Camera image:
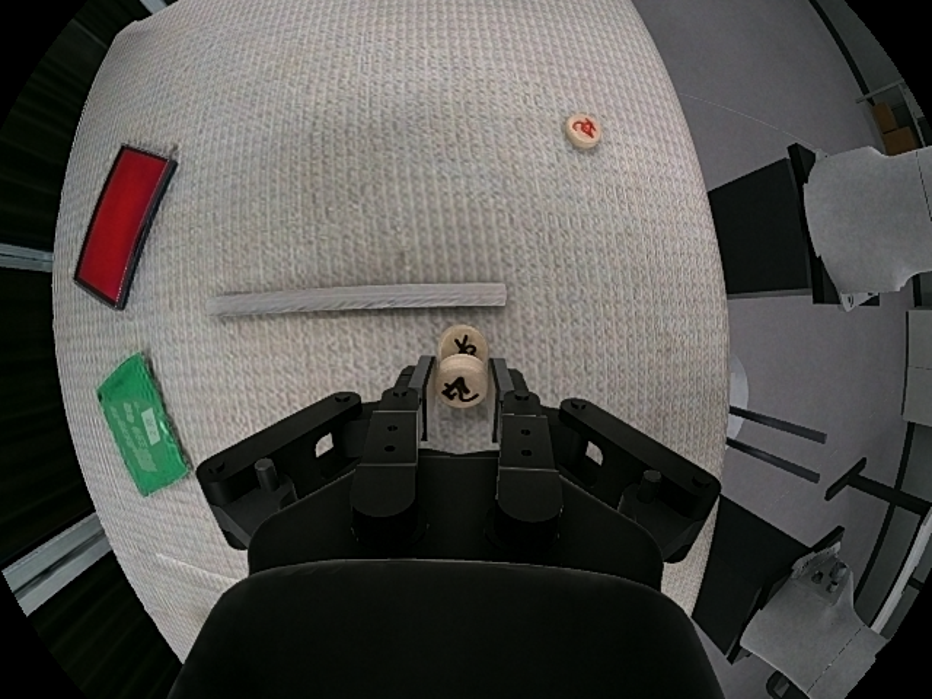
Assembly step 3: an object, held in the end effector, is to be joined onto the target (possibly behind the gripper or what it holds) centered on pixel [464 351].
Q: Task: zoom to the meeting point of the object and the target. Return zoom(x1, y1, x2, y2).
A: zoom(370, 290, 520, 440)
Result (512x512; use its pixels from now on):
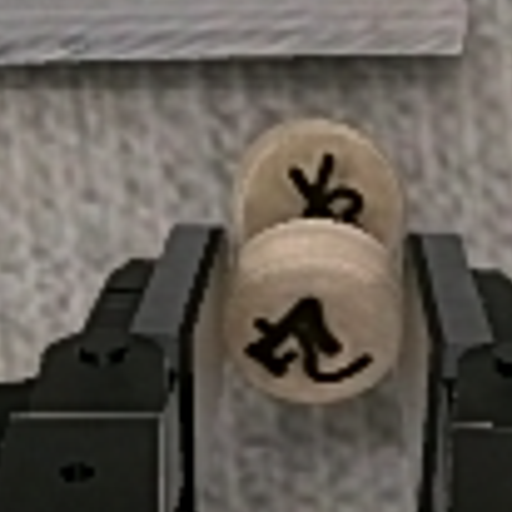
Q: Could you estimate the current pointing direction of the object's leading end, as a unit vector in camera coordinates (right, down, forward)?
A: [0.00, -0.53, 0.85]
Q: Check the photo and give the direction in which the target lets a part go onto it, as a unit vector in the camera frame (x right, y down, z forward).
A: [-0.08, -0.07, 0.99]
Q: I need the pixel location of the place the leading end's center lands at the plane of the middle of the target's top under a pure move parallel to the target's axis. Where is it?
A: (309, 279)
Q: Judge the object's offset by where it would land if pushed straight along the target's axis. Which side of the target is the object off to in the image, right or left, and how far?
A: Left, 1.8 mm
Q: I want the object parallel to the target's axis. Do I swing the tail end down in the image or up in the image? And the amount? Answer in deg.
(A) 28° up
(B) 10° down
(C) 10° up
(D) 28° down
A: A
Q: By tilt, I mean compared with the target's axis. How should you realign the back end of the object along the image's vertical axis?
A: Tilt it up
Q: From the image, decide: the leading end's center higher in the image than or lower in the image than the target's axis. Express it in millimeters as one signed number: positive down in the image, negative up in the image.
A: +9.8
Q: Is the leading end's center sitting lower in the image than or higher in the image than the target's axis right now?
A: lower
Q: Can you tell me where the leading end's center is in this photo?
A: (314, 287)
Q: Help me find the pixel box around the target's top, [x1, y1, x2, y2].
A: [240, 129, 402, 291]
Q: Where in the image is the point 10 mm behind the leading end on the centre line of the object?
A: (313, 333)
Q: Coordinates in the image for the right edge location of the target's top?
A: (404, 210)
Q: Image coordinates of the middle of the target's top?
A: (322, 210)
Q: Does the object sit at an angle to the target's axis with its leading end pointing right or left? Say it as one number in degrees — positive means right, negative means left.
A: +4
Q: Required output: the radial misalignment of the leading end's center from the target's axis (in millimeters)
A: 10.0 mm
